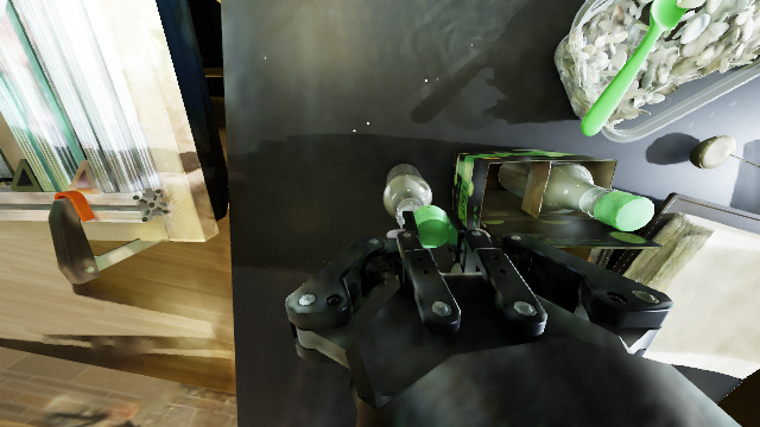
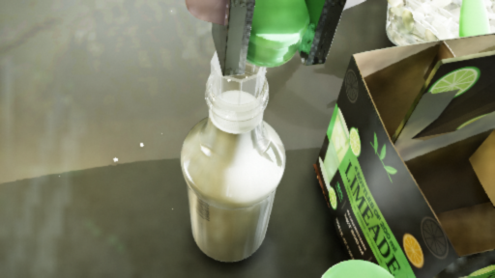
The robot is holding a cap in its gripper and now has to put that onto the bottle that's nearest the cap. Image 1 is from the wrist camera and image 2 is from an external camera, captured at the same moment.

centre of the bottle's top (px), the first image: [412, 223]
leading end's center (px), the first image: [427, 219]
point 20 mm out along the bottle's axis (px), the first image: [414, 235]
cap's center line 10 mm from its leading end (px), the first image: [430, 227]
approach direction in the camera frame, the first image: [0.06, -0.35, 0.94]
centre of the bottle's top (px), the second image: [238, 61]
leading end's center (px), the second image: [264, 37]
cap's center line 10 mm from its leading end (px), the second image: [269, 21]
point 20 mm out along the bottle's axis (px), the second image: [241, 19]
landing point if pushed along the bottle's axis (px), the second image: [263, 46]
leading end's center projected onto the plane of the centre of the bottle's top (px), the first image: [426, 217]
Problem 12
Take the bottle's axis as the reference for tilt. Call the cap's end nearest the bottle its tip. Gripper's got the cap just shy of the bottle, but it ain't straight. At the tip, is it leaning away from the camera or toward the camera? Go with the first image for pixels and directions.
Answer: Toward
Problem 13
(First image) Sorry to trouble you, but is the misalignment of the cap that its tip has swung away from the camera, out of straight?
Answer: No
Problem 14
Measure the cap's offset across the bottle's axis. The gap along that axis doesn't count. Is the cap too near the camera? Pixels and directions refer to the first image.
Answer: Yes
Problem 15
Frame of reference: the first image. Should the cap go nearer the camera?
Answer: No
